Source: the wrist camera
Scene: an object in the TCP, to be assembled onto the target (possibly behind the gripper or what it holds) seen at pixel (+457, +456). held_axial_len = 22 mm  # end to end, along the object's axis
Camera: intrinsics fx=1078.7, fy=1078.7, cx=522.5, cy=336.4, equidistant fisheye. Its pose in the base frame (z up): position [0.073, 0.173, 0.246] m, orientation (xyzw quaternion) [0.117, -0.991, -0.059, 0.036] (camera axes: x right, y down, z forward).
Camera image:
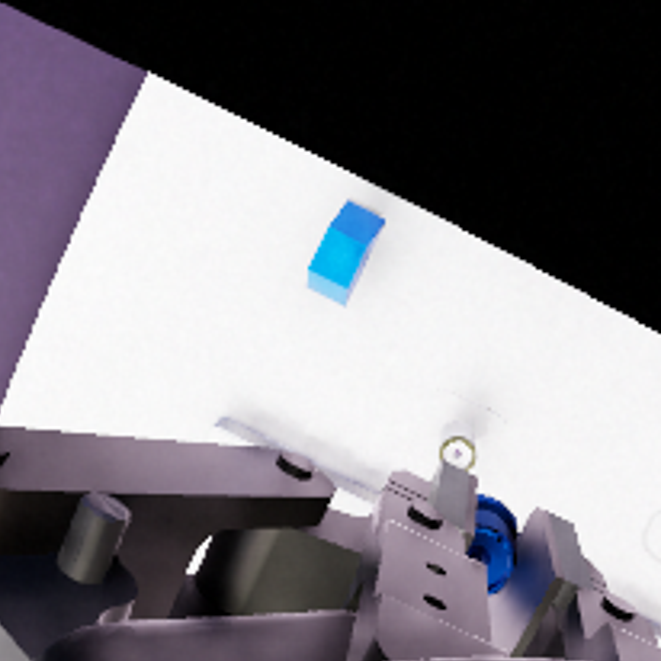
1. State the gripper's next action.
Tilt the object's rear end 3 deg right and 3 deg up in the image, pivoting on its leading end. Move the object 4.1 mm left and 4.5 mm up in the image. Then guide it straight on.
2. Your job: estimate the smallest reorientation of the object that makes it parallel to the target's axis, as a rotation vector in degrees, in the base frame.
[4, -2, 0]
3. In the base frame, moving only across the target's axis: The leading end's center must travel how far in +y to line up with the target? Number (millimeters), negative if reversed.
-3.4
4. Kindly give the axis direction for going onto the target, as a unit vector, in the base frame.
[0.00, 0.00, -1.00]
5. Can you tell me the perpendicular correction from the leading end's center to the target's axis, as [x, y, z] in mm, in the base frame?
[5.0, -3.4, 0.0]
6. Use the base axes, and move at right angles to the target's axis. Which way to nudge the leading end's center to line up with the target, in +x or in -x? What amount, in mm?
5.0 mm +x
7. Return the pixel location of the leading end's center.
(480, 529)
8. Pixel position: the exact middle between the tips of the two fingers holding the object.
(479, 552)
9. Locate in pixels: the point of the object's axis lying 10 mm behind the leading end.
(478, 550)
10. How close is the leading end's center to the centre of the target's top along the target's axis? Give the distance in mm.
Unclear from nearly end-on: about 26 to 50 mm. A look from the side would help.
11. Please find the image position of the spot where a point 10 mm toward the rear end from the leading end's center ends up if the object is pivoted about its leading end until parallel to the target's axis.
(481, 547)
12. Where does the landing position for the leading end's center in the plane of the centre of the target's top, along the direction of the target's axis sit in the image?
(476, 476)
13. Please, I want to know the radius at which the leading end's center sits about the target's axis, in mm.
6.1
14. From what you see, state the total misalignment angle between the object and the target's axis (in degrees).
4
